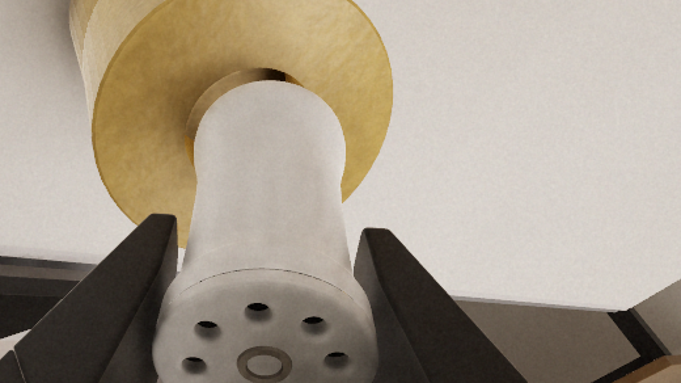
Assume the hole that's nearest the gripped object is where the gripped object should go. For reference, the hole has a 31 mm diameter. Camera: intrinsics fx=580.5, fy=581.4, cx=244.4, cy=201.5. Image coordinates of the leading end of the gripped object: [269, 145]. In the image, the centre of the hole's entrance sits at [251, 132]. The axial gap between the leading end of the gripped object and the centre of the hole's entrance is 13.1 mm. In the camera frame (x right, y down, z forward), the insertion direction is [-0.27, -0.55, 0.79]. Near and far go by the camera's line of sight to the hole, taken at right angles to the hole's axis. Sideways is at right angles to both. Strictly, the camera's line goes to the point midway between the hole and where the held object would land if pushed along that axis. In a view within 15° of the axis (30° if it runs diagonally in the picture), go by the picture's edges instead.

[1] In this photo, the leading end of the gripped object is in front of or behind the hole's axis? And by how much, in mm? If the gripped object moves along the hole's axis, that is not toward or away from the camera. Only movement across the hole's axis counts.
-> 3 mm in front
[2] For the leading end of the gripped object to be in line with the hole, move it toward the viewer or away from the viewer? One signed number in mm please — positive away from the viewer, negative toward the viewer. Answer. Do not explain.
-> 3
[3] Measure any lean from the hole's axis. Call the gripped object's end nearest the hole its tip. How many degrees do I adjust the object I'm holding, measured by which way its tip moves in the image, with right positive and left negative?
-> -16°
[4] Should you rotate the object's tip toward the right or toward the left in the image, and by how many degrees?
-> Toward the left, 16°
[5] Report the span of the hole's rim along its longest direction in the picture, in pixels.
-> 137
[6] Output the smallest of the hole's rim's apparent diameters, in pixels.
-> 115
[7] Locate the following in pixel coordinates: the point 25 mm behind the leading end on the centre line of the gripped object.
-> [267, 220]
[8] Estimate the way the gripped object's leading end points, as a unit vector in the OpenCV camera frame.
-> [0.05, -0.59, 0.81]
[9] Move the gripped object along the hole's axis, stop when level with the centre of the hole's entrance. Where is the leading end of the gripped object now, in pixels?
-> [251, 118]
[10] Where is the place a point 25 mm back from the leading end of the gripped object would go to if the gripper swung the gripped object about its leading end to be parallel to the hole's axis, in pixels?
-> [313, 215]
